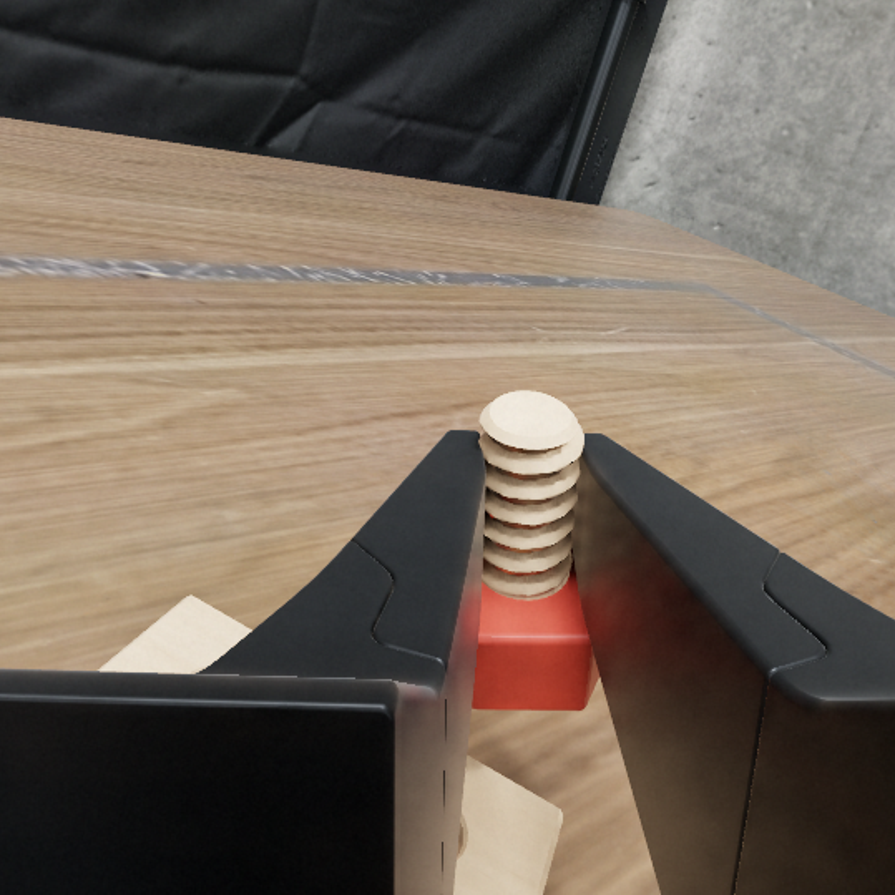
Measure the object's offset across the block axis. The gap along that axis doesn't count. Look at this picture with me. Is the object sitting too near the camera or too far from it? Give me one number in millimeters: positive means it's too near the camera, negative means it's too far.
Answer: -16.7 mm
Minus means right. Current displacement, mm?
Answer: -18.8 mm
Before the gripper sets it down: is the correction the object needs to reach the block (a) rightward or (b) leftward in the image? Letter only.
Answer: b
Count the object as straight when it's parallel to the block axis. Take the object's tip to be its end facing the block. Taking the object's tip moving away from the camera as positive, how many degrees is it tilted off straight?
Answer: 12°
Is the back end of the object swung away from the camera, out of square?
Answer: No
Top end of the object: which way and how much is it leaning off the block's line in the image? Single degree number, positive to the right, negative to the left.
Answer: -13°
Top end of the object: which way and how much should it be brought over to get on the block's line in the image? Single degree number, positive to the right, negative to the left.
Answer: 13°
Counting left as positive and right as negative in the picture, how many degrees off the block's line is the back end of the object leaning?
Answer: 13°
